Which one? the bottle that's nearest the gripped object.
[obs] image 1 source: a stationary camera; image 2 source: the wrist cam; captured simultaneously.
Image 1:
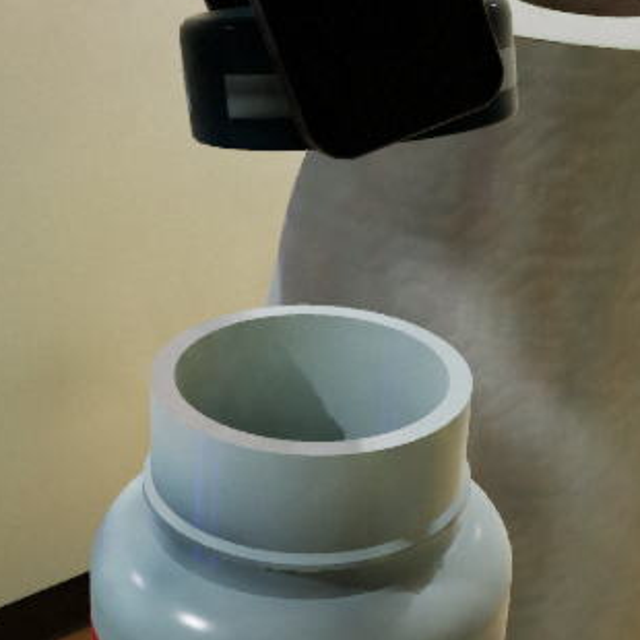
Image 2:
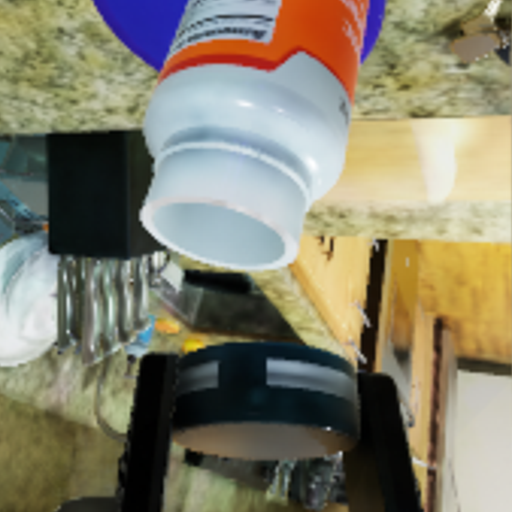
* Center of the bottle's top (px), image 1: [314, 371]
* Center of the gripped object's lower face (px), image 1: [356, 122]
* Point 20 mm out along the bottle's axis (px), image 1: [321, 206]
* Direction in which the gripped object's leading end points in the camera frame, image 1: [0.07, 0.96, 0.26]
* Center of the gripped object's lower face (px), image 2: [264, 371]
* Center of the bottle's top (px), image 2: [218, 236]
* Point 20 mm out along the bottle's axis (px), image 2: [194, 323]
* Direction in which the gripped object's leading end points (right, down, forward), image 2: [0.03, -0.80, 0.60]
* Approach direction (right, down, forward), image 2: [0.22, -0.83, 0.52]
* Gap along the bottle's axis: 24.4 mm
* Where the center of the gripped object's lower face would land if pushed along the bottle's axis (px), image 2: [285, 266]
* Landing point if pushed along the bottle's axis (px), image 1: [346, 306]

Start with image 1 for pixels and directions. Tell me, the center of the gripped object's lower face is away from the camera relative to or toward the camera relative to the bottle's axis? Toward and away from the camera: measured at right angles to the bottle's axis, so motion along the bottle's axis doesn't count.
Away

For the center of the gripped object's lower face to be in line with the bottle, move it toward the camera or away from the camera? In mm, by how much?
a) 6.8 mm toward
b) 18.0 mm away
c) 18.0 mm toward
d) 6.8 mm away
c

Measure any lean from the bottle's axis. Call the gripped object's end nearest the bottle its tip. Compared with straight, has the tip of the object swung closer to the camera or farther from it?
closer

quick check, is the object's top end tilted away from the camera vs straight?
yes

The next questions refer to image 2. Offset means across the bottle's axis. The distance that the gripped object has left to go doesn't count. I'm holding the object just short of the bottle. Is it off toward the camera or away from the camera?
It's off away from the camera.

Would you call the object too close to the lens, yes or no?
No

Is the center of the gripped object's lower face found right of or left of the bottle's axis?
Right

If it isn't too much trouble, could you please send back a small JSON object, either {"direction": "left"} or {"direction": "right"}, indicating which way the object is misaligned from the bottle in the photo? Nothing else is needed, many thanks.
{"direction": "right"}

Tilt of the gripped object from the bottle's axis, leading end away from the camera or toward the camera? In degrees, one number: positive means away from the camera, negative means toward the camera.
6.1

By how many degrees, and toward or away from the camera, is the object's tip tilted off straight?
6.1 degrees, away from the camera.
